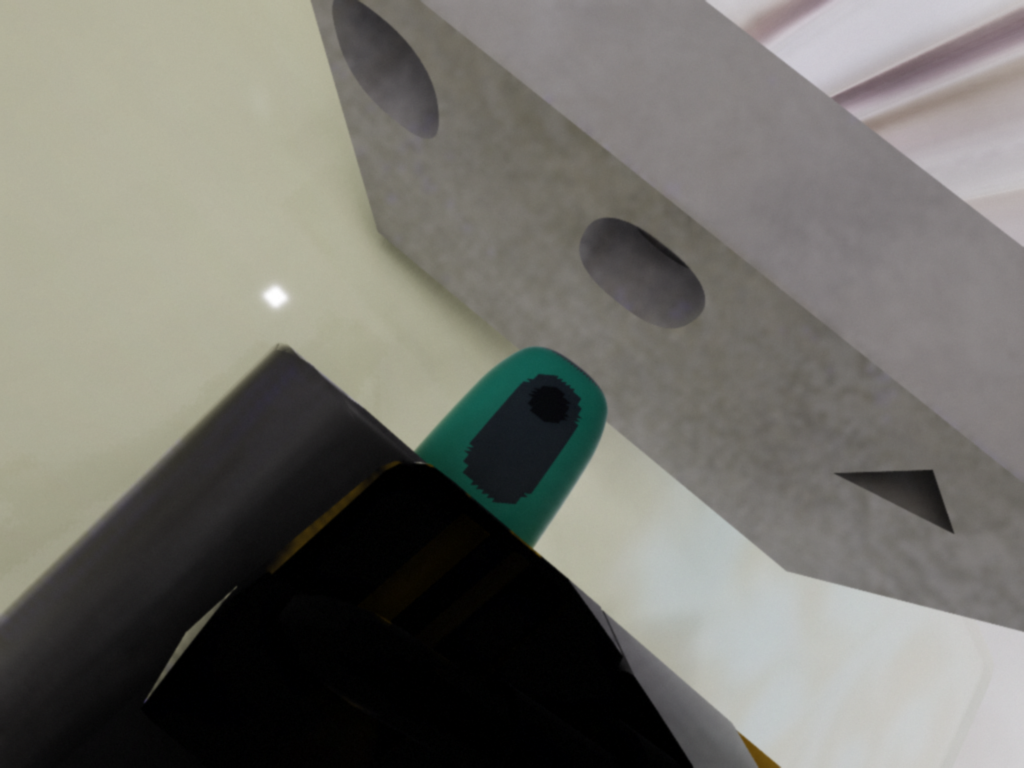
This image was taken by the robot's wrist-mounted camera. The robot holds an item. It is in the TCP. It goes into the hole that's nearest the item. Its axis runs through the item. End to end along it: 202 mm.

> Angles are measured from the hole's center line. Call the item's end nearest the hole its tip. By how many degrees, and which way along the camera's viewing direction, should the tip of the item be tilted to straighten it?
2° toward the camera
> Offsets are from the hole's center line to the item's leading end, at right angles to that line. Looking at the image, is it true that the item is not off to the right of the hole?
No
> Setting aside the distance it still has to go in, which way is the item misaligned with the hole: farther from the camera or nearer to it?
Farther
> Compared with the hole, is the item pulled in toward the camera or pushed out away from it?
Pushed out
